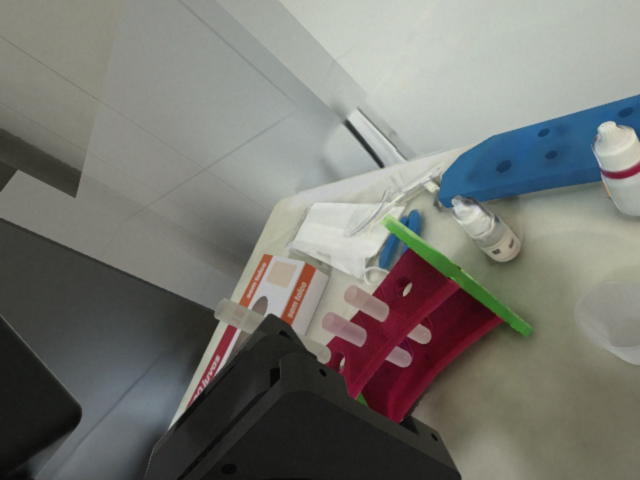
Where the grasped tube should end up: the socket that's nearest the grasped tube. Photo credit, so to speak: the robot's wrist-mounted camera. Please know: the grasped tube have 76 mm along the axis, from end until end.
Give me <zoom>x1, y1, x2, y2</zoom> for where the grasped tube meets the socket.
<zoom>270, 300, 370, 400</zoom>
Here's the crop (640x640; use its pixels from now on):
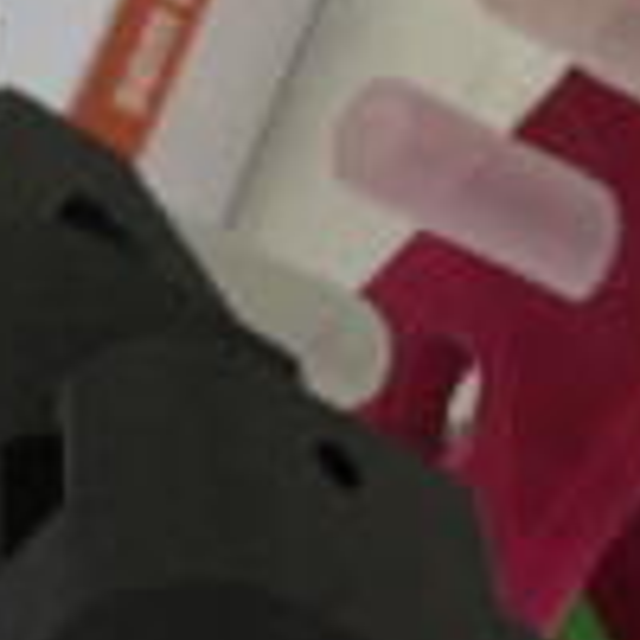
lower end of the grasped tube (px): (374, 369)
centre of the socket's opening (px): (427, 393)
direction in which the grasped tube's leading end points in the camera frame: [0.72, 0.49, 0.48]
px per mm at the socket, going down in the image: 10.7
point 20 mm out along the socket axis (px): (278, 328)
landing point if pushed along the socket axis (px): (447, 401)
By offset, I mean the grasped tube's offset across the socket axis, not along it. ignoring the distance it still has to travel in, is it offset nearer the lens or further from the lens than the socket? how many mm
nearer the lens, 3.1 mm
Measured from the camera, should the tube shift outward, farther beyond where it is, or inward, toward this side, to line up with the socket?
Outward
